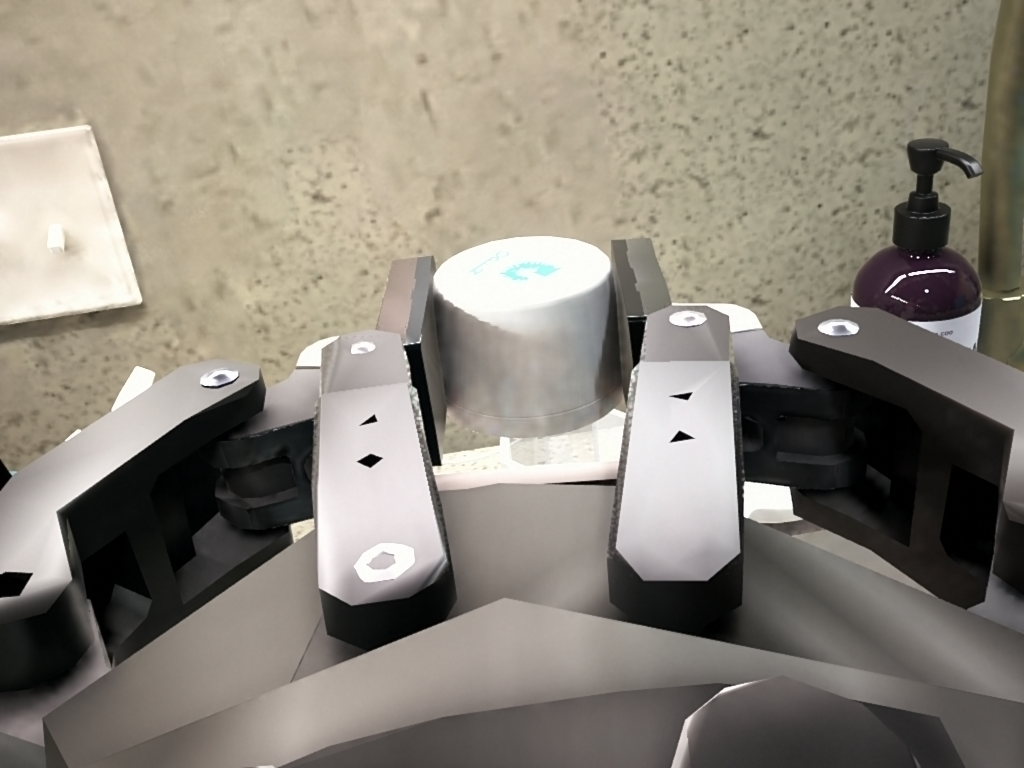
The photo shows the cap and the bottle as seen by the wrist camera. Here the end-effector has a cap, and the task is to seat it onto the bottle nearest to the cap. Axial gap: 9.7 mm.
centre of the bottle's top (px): [571, 439]
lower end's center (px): [533, 390]
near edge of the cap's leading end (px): [536, 439]
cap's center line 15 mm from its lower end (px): [525, 312]
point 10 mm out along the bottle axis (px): [567, 390]
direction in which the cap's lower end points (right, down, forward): [0.10, 0.87, 0.48]
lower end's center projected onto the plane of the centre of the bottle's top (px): [538, 437]
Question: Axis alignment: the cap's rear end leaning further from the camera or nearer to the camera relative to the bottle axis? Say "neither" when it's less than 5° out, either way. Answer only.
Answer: neither
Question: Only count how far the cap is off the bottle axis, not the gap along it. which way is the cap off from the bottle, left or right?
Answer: left
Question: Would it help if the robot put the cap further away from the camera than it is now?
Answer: No
